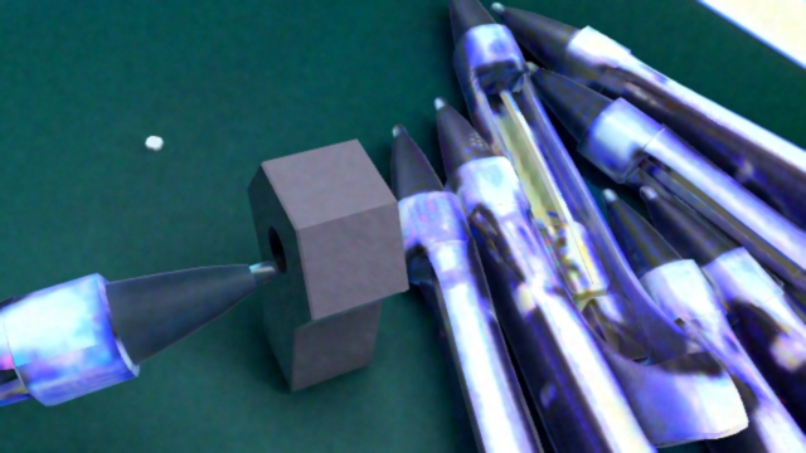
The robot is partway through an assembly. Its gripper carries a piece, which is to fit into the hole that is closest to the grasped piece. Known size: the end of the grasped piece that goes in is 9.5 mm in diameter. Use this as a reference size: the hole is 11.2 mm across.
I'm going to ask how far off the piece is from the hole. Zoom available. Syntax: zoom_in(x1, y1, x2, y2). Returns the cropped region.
zoom_in(130, 170, 350, 390)
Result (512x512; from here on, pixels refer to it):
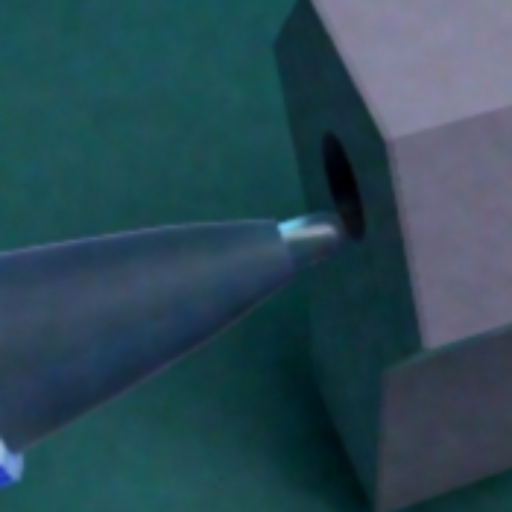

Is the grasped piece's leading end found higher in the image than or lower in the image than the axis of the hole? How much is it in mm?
3.5 mm lower

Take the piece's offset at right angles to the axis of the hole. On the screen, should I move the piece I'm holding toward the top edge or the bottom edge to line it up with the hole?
top

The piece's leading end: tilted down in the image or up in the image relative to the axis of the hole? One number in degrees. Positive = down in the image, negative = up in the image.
-5

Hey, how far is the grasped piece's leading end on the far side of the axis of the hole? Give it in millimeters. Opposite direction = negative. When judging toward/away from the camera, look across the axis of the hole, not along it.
-6.8

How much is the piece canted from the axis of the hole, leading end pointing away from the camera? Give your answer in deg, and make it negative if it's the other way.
-8

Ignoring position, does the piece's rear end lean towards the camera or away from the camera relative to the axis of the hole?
away

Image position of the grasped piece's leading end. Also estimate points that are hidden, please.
(343, 226)

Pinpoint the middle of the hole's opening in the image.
(343, 187)

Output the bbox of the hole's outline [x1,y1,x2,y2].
[322, 129, 364, 244]

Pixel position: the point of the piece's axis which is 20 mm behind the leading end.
(128, 310)

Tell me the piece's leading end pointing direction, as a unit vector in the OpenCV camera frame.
[0.90, -0.36, 0.24]

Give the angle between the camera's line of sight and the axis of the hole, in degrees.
77

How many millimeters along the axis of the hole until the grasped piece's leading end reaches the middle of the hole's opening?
2.6 mm

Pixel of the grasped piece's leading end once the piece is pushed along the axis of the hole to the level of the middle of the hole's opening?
(370, 218)
